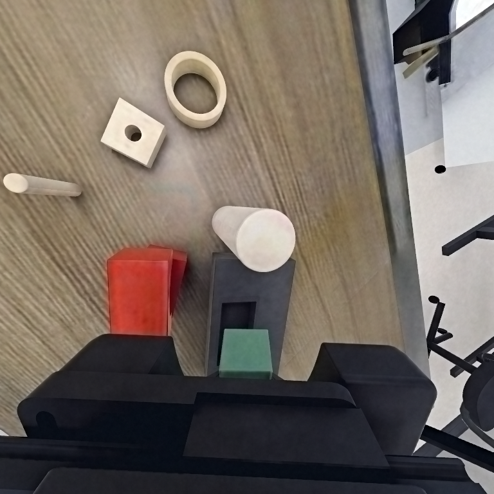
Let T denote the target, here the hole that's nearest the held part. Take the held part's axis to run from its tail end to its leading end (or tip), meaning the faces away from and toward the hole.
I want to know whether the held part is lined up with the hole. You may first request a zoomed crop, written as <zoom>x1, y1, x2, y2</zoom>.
<zoom>160, 260, 350, 450</zoom>
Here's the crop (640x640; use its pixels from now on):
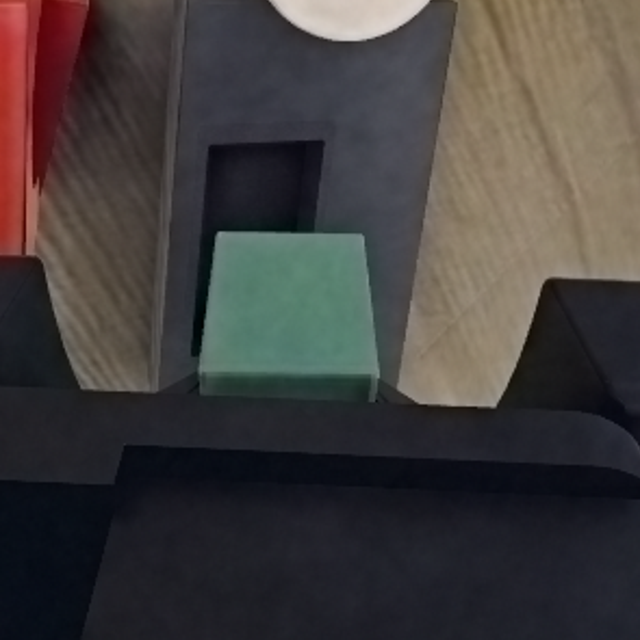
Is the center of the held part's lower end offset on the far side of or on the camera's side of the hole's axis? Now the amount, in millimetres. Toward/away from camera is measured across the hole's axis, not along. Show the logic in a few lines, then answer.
Leading end at (287, 325), hole at (257, 249)
Gap along the axis ≈ 28.9 mm
Pushed straight in, it lands at (257, 244)
Its miss has a component of 4.6 px towards the camera
Scale that way ≈ 3.16 px/mm
Offset = 4.6 / 3.16 = 1.5 mm
Answer: camera's side, 1.5 mm
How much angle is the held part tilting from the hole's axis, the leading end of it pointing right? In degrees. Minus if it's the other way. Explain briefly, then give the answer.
Leading end at (287, 325)
10 mm back along its center line: (286, 371)
If it were straight, that would be at (300, 361)
The difference has a component of 16.4 px left
At about 4.95 px/mm, that's 16.4 / 4.95 = 3.3 mm
Its tail end leans asin(3.3 / 10) = 19° that way, so its leading end points right
Answer: 19
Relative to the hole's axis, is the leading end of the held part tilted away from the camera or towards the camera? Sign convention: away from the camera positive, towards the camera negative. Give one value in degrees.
-9
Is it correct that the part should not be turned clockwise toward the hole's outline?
No
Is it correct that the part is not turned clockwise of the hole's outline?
Yes
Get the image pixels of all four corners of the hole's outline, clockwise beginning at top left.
(208, 144), (325, 139), (300, 341), (190, 357)
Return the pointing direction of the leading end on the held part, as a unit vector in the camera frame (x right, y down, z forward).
[0.00, -0.45, 0.89]
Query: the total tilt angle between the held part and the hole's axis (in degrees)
21 degrees
